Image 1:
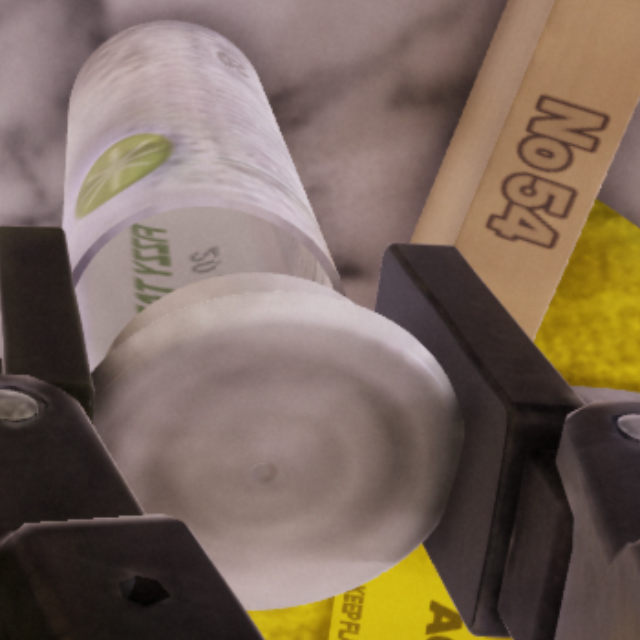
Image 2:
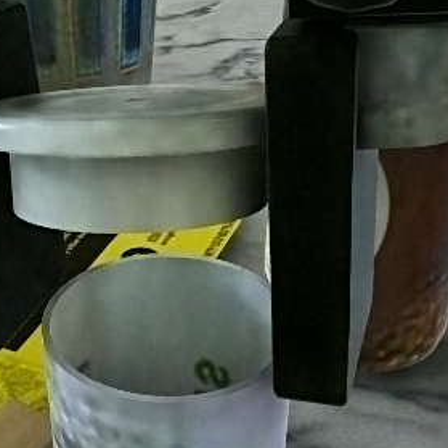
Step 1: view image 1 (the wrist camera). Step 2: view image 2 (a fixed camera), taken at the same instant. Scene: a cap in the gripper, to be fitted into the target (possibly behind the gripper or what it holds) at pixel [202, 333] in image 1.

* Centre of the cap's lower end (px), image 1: (243, 392)
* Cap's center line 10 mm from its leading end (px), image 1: (261, 465)
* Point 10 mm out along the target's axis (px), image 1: (209, 375)
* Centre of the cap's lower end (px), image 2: (139, 200)
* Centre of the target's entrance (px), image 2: (166, 318)
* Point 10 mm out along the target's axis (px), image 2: (166, 245)
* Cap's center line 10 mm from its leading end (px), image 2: (136, 107)
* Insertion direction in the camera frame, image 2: [0.06, 0.87, 0.49]
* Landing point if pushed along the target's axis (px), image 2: (142, 320)
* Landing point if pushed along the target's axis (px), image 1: (229, 324)
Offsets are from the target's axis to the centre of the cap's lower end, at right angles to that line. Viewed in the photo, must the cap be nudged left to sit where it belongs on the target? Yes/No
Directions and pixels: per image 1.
Yes
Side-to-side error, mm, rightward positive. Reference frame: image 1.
2.9 mm
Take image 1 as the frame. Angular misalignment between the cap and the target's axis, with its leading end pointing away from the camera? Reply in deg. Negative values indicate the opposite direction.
-14.5
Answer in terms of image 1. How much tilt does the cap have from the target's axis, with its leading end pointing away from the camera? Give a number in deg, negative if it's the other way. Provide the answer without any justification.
-14.5
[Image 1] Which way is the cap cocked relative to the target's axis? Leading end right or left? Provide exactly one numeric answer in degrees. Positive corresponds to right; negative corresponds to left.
-2.1
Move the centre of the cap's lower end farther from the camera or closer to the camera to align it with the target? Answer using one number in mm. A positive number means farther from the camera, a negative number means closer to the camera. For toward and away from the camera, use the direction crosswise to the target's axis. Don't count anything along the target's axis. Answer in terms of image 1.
+0.6
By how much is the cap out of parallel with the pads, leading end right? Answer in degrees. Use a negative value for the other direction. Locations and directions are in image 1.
-0.1
